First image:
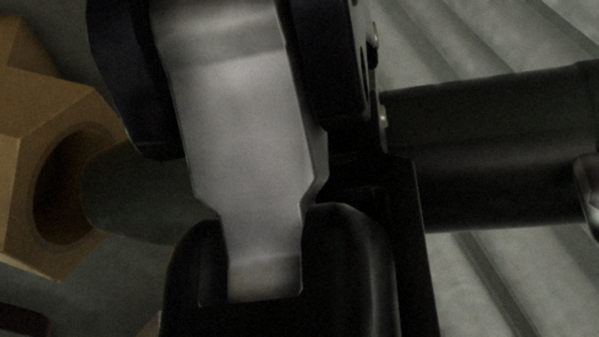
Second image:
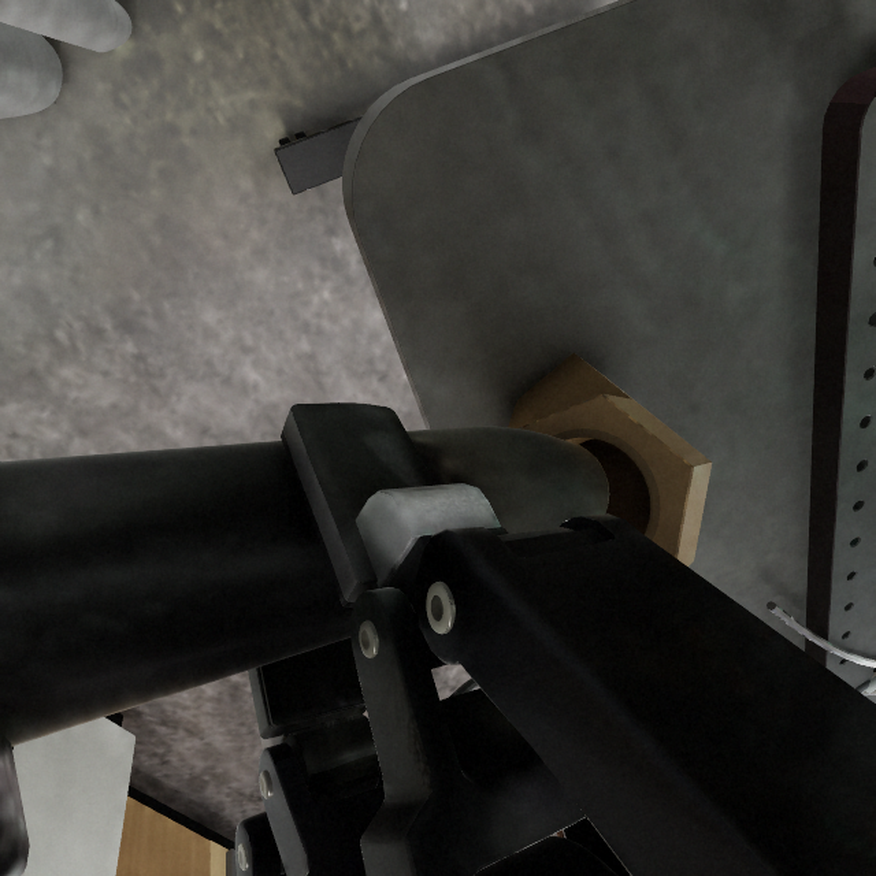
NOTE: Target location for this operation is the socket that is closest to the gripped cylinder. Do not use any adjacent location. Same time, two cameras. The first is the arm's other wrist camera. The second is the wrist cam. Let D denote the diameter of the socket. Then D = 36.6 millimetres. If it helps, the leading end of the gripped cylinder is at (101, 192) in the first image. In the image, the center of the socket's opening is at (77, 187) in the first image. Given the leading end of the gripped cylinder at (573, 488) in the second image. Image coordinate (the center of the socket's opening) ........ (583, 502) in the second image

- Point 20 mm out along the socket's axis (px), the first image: (133, 204)
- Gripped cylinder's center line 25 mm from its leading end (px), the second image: (510, 501)
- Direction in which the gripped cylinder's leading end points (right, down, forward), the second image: [0.77, -0.07, 0.64]
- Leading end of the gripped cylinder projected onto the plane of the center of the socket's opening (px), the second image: (580, 487)
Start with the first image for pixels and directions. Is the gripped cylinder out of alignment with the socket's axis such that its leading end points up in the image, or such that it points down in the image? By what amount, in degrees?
Down, 20 degrees
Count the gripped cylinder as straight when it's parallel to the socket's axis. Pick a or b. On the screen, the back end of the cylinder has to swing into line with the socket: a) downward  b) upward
a
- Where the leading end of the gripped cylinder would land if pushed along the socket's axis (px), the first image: (86, 188)
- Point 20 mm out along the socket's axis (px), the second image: (558, 509)
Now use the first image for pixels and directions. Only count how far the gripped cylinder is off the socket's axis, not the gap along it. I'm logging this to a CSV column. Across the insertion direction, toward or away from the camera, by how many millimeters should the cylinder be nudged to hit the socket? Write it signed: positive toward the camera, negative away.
4.4
